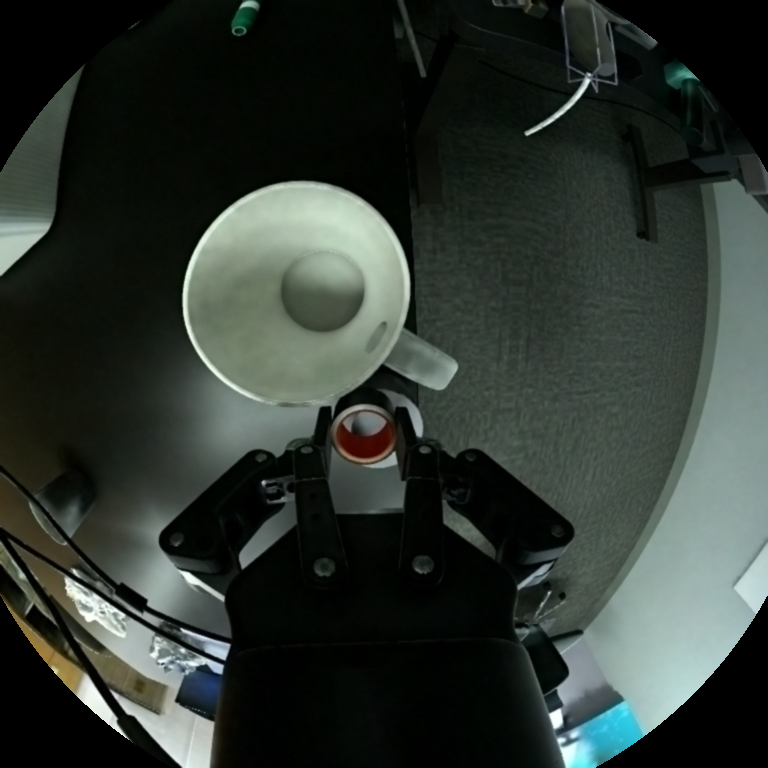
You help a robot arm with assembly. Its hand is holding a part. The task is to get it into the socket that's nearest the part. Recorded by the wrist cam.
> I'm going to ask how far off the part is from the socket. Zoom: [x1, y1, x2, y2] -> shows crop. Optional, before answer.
[290, 320, 460, 490]
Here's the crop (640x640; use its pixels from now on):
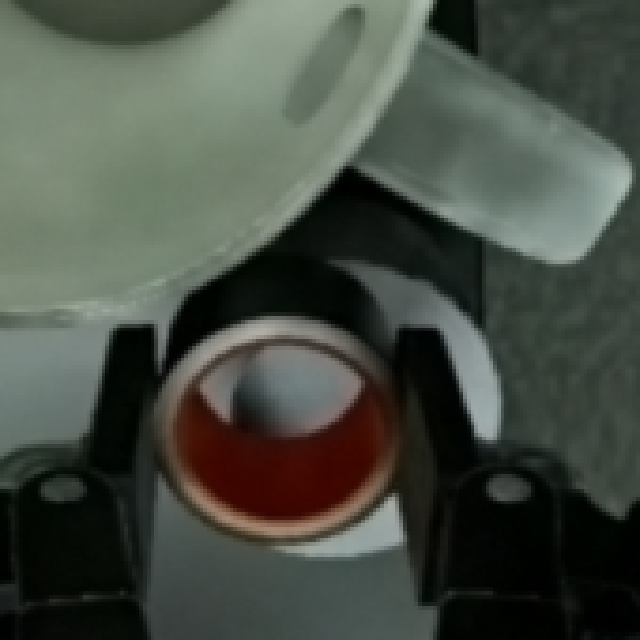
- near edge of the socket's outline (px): (328, 320)

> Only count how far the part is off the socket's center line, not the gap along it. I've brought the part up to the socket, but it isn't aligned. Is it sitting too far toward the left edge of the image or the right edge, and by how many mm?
The left edge, 8.3 mm

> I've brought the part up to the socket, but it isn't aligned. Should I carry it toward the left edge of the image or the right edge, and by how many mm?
The right edge, 8.3 mm
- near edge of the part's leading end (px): (268, 252)

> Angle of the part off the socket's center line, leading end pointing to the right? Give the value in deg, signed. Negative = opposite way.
0

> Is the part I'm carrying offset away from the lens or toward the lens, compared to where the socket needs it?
It's offset toward the lens.

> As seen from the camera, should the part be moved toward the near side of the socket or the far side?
far
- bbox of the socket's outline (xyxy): [229, 320, 443, 510]
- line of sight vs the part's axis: 24°
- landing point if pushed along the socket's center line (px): (279, 330)
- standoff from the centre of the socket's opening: 12.3 mm
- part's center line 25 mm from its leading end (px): (282, 436)
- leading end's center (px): (280, 360)
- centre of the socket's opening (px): (337, 419)
